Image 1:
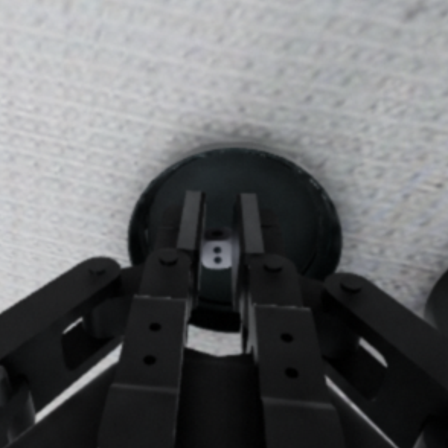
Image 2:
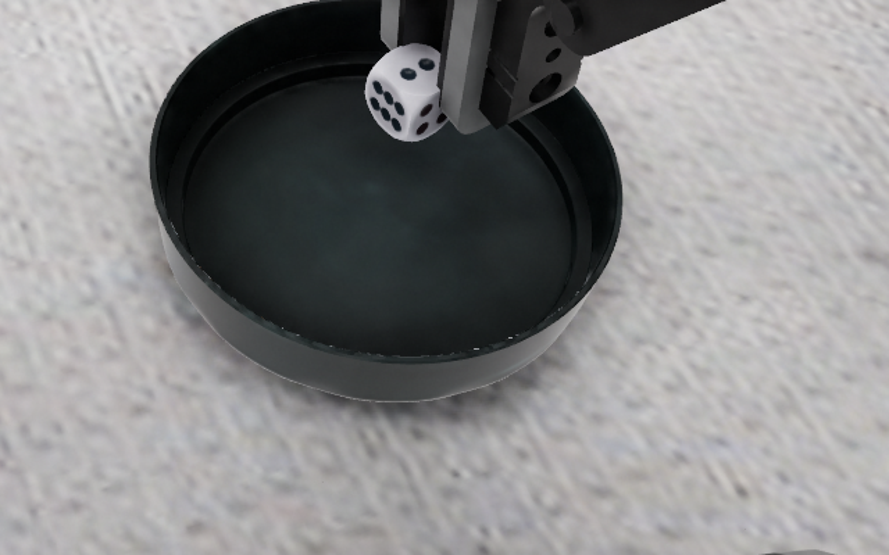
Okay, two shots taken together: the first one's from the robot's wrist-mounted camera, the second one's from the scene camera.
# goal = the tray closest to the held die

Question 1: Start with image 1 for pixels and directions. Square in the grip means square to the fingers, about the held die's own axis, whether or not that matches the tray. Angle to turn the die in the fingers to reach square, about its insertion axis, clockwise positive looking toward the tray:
+6°

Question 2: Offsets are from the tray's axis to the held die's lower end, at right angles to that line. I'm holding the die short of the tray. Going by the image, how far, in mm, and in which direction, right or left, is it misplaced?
5 mm, left

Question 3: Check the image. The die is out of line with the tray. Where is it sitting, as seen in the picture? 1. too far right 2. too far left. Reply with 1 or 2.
2

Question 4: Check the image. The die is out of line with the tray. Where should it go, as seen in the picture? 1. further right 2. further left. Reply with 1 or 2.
1

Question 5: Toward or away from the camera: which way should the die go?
Away from the camera

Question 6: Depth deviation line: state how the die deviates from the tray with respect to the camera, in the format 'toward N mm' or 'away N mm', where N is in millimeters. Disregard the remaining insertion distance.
toward 6 mm

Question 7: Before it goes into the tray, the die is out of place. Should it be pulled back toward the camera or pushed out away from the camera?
Pushed out
